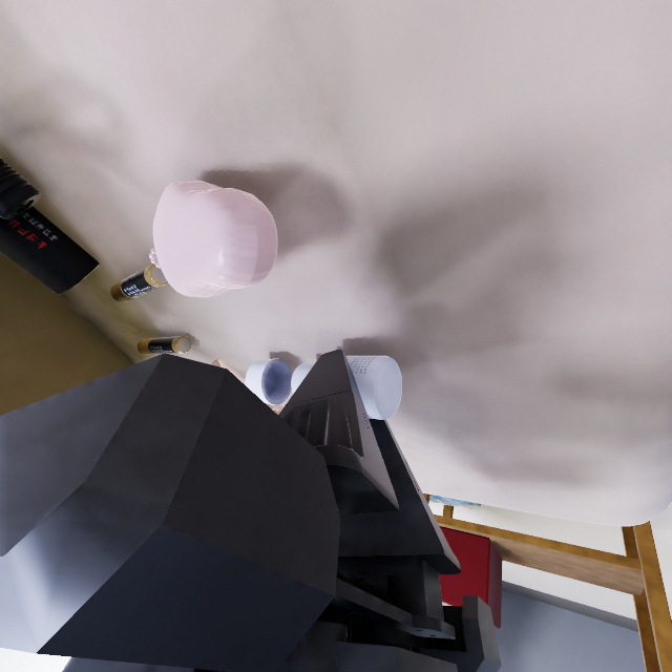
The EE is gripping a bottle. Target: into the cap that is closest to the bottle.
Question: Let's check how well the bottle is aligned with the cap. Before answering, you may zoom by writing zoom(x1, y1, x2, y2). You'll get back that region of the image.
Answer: zoom(220, 250, 440, 470)
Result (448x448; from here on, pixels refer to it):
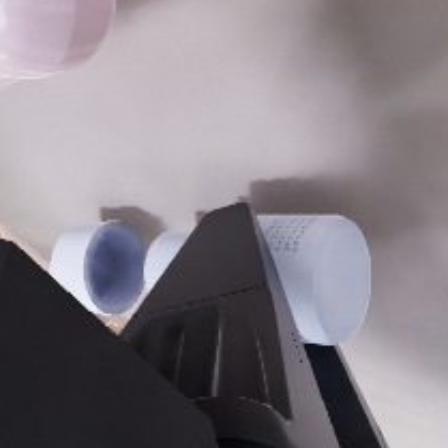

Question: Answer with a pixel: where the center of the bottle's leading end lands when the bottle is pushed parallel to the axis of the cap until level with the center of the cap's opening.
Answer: [117, 267]

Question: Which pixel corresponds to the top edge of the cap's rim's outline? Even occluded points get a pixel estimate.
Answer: [119, 227]

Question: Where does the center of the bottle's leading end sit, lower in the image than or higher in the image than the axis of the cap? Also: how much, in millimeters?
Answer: 0 mm

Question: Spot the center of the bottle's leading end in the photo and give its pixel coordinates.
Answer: [171, 268]

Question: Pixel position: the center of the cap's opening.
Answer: [117, 267]

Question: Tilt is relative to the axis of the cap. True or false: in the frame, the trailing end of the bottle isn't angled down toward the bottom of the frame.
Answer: False

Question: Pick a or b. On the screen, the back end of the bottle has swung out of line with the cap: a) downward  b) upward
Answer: a

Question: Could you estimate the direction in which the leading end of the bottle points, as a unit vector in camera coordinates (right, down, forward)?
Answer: [-0.80, 0.03, 0.59]

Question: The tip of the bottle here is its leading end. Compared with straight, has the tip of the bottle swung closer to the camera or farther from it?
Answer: farther

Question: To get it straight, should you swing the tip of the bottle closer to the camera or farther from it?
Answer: closer

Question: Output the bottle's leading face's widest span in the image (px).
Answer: 77

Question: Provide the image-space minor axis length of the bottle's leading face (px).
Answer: 51

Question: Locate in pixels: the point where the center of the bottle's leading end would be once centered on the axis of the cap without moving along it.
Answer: [171, 268]

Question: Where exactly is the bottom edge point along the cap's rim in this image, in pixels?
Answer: [115, 308]

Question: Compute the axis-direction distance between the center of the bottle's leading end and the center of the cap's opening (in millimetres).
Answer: 18
